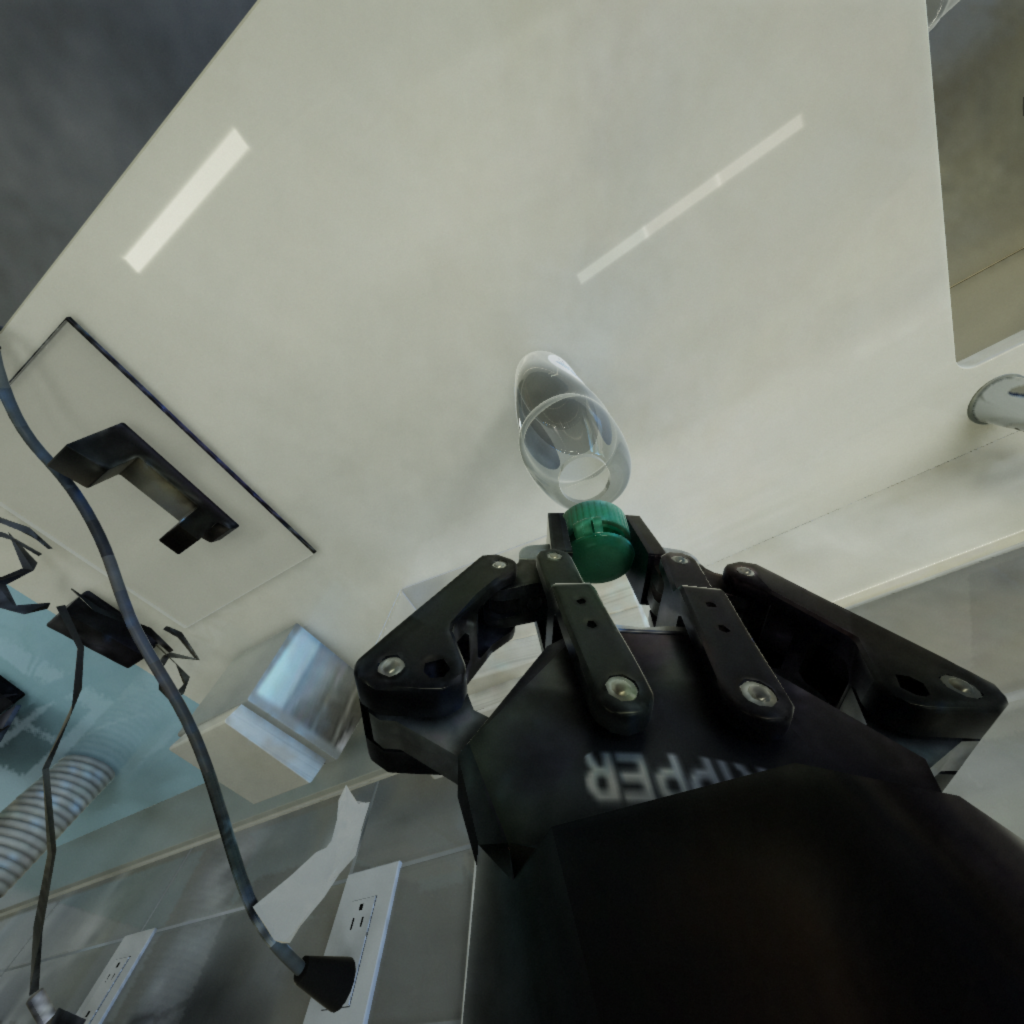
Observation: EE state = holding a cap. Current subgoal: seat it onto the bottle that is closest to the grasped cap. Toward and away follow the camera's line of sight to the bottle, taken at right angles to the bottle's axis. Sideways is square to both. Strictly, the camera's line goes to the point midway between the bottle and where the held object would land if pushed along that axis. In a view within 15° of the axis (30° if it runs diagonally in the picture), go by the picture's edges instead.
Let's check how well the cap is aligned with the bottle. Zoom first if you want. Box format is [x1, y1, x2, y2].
[520, 420, 680, 580]
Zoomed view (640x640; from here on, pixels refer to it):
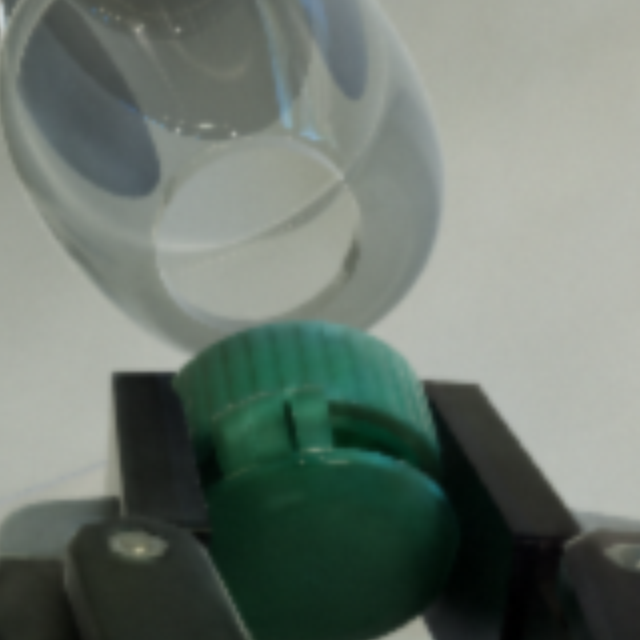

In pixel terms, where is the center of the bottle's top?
(253, 229)

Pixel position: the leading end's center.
(287, 425)

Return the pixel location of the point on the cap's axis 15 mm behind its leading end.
(307, 523)

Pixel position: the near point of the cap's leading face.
(250, 326)

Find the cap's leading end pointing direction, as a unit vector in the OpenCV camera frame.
[0.03, -0.63, 0.77]

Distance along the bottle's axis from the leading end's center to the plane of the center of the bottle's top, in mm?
19 mm

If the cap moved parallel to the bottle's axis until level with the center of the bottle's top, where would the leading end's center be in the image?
(262, 346)

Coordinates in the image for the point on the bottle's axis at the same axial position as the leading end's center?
(279, 300)

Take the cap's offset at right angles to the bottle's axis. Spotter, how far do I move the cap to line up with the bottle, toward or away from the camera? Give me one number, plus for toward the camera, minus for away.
+15 mm

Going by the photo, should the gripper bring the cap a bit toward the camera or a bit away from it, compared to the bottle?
A bit toward the camera, 15 mm.

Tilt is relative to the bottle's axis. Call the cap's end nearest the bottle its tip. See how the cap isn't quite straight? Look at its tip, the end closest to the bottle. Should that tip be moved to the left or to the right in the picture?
Left

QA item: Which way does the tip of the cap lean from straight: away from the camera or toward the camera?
The tip leans 10° toward the camera.

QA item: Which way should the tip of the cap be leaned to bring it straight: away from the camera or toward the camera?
The tip should be leaned 10° away from the camera.
